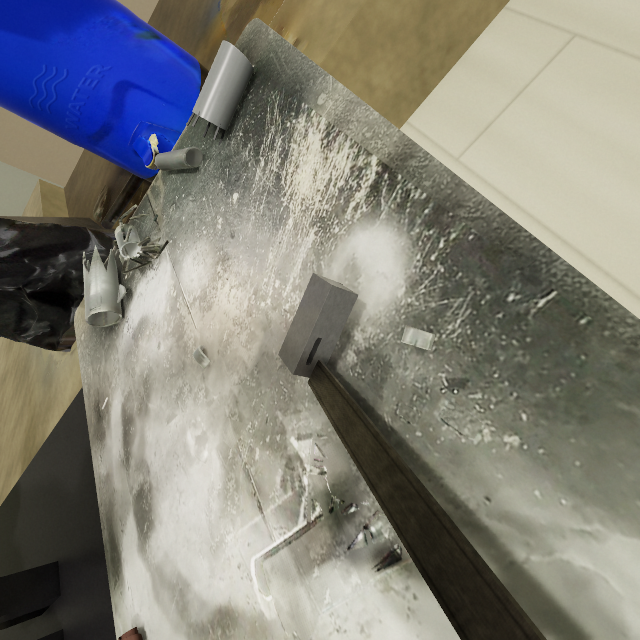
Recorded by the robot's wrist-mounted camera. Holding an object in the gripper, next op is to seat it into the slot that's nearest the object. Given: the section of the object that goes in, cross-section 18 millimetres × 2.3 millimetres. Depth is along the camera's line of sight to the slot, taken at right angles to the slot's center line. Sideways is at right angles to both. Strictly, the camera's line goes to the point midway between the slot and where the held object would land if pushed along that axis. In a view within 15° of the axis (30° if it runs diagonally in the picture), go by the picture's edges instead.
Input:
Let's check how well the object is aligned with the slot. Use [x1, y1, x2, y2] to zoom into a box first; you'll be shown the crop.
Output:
[280, 320, 400, 440]
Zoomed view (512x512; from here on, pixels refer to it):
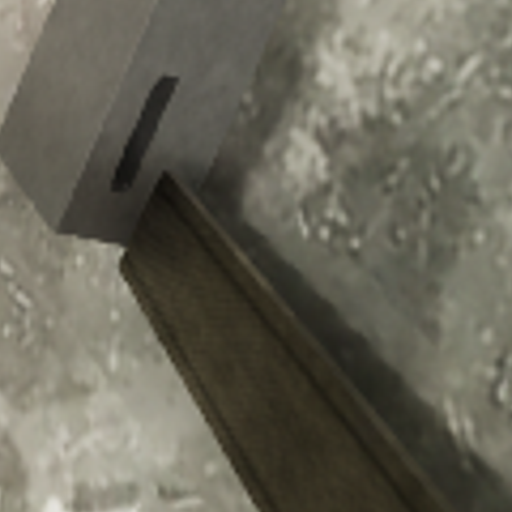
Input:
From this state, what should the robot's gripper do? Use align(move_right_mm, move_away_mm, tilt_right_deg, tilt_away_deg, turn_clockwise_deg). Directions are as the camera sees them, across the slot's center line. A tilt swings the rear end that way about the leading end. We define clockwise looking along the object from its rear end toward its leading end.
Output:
align(8.0, -10.4, 3, 1, 0)
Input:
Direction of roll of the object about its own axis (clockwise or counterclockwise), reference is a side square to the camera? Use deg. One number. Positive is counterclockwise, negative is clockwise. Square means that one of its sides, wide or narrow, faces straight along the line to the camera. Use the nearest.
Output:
35
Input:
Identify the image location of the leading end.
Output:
[145, 220]
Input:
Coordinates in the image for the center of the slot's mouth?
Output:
[142, 134]
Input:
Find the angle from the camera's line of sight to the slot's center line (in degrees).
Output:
36
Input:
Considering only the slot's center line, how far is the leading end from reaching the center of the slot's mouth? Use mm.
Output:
2.4 mm
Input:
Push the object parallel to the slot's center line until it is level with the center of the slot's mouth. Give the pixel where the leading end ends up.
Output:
[138, 212]
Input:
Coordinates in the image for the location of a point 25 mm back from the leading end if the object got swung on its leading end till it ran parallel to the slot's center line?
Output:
[219, 309]
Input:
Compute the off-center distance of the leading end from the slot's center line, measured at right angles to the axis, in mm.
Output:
13.2
